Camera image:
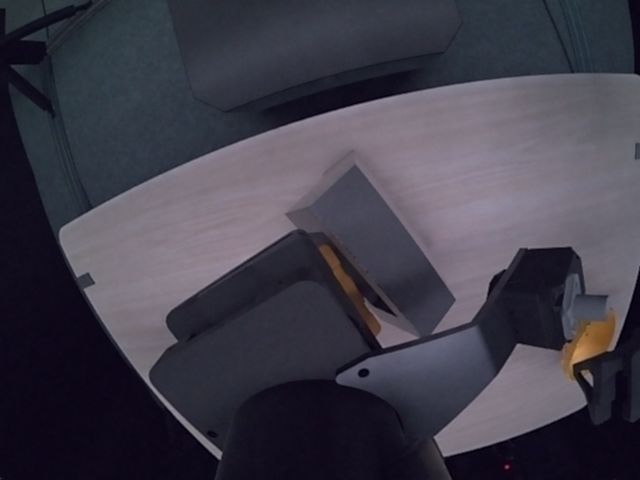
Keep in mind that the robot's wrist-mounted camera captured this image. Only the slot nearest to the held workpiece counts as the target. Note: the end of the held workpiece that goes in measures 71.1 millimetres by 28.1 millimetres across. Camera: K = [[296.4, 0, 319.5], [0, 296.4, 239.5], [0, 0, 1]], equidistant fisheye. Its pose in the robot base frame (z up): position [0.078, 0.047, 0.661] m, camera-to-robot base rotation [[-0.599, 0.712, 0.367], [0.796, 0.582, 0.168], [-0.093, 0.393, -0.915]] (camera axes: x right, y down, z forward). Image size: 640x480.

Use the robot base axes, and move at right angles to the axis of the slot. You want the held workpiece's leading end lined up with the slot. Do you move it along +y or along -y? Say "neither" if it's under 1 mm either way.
-y
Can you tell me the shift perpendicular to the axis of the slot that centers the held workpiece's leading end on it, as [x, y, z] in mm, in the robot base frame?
[-1.4, -3.2, 1.0]
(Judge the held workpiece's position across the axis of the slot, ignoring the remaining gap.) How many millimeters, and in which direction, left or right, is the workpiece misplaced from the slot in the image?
3 mm, right
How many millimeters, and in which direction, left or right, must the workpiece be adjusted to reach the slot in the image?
3 mm, left
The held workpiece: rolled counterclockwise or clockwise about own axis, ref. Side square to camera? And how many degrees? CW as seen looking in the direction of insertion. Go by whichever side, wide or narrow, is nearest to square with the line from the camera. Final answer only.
clockwise, 24 deg
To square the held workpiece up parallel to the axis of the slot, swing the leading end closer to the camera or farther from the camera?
closer
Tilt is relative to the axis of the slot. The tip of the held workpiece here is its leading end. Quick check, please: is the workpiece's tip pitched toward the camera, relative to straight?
No
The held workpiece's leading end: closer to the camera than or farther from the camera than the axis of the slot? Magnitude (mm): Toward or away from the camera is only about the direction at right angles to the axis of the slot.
Hard to tell from this view: somewhere between 0 mm and 13 mm farther. I'd look again from closer, or from another side.
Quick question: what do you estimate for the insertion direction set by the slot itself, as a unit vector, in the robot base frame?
[-0.81, 0.18, -0.55]
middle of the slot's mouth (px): (352, 275)
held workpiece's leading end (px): (345, 288)
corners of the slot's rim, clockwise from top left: (305, 232), (323, 231), (398, 318), (373, 307)
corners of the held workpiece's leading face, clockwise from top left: (307, 247), (329, 242), (384, 328), (358, 324)
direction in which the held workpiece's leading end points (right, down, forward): [0.68, -0.55, 0.48]
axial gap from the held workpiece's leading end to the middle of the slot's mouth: 9 mm
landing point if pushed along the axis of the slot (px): (354, 278)
